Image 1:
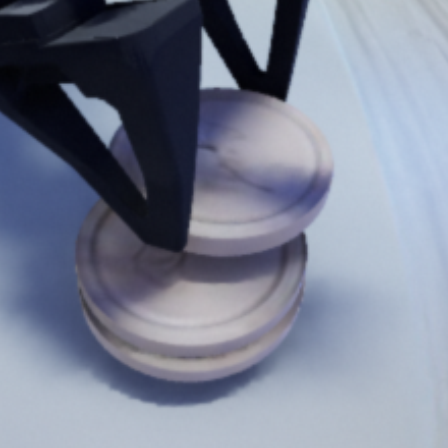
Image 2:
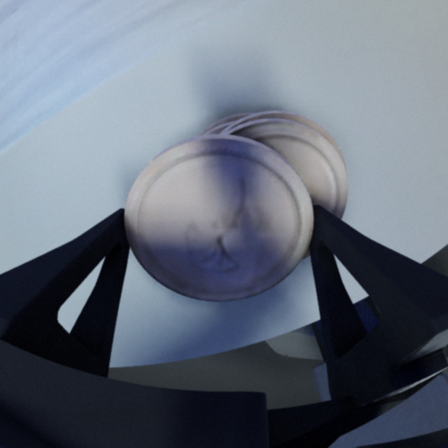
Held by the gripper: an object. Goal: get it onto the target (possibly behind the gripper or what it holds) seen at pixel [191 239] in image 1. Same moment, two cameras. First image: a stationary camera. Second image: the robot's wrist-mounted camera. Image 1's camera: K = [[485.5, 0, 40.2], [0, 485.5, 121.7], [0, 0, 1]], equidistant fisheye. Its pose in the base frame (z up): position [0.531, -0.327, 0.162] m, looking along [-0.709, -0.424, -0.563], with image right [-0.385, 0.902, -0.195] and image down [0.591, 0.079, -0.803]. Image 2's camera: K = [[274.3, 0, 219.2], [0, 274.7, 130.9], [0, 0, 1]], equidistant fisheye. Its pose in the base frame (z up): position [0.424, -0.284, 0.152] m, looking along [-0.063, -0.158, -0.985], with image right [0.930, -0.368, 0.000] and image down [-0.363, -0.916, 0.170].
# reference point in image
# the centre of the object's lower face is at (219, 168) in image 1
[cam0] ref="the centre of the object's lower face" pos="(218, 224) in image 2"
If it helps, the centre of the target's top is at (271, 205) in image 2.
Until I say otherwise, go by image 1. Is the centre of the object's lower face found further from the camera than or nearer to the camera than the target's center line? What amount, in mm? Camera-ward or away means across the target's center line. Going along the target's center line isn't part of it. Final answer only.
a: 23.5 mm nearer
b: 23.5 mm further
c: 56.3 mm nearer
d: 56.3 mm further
b
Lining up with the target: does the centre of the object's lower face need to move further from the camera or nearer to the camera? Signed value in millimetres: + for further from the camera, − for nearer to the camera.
-23.5
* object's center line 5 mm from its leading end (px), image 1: (220, 157)
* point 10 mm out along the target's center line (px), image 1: (192, 219)
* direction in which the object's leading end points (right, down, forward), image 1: [0.19, 0.81, 0.56]
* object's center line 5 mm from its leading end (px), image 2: (218, 229)
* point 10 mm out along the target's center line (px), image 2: (276, 214)
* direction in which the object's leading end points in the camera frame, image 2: [0.01, -0.17, 0.99]
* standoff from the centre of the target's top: 10.8 mm
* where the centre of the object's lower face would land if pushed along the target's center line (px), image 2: (218, 213)
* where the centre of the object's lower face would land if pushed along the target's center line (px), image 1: (218, 190)
